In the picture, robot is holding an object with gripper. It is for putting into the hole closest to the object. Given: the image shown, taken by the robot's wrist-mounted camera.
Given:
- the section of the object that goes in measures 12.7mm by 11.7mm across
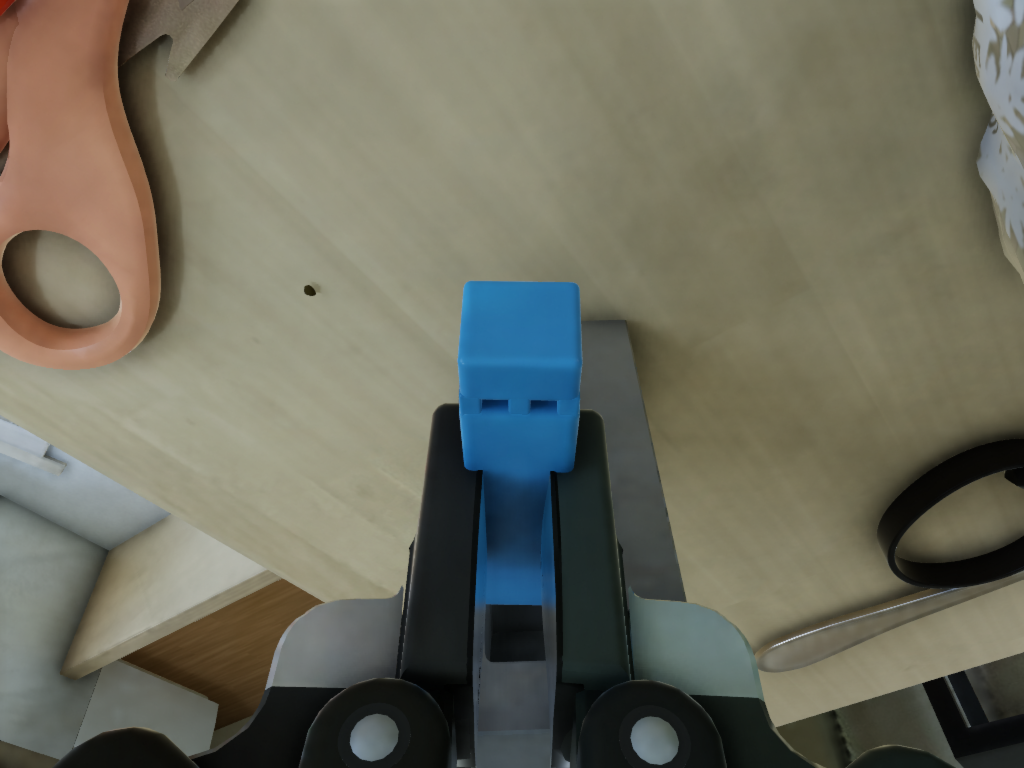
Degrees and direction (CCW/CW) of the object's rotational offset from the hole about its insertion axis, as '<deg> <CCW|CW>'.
3 CW
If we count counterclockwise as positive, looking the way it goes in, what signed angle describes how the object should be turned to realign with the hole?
3°
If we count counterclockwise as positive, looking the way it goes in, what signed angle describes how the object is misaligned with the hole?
-3°
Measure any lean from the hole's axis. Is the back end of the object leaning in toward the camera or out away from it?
toward
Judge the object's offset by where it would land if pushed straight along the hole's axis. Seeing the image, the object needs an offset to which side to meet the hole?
The right
